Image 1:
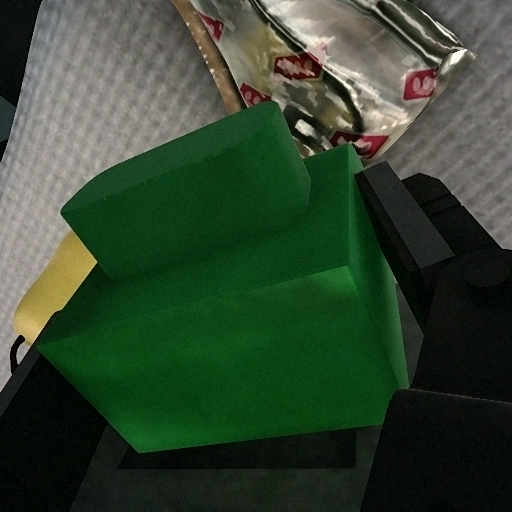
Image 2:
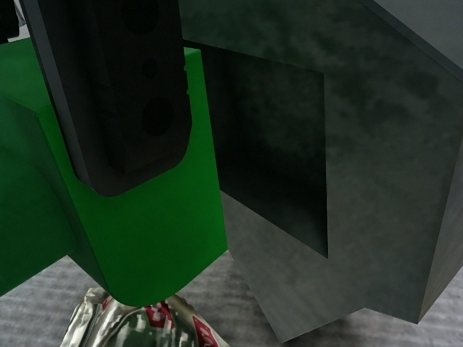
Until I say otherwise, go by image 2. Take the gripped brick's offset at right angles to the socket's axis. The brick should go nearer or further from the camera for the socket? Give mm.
Nearer, 8.3 mm.

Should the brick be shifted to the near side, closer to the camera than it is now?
Yes

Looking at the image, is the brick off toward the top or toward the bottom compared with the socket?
It's off toward the top of the image.

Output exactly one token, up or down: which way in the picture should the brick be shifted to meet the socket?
down

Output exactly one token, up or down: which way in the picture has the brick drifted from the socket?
up

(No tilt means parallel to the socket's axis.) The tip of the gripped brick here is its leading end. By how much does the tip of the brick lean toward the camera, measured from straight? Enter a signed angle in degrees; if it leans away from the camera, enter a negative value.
-10°

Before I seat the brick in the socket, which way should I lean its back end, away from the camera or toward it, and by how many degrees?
Away from the camera, by 10 degrees.

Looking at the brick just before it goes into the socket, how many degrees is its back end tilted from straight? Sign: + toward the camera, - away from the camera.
+10°
